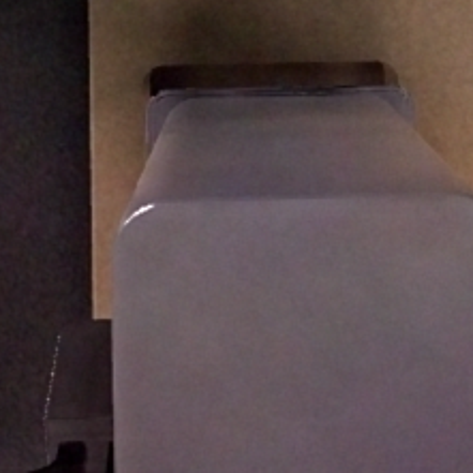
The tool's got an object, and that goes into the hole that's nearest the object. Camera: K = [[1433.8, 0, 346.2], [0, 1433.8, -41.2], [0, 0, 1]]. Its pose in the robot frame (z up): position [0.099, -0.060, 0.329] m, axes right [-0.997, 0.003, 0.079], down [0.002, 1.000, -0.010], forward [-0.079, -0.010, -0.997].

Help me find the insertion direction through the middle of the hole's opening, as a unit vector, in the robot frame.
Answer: [0.00, 0.00, -1.00]
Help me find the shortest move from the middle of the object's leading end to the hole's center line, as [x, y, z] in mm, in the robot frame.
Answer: [1.2, -2.3, 0.0]
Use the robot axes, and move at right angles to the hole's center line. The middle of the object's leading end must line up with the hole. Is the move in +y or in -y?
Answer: -y
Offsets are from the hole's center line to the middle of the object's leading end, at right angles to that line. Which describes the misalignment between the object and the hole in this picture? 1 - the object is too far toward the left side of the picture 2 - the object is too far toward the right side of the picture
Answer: 2
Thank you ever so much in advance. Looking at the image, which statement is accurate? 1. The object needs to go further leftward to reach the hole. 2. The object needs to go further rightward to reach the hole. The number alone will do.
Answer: 1
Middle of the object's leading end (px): [283, 252]
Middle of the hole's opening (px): [273, 221]
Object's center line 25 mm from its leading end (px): [287, 280]
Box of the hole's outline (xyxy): [141, 60, 403, 385]
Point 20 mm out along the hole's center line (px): [276, 239]
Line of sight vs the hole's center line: 10 deg
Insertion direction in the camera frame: [-0.08, 0.01, 1.00]
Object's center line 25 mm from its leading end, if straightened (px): [288, 280]
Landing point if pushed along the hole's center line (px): [279, 232]
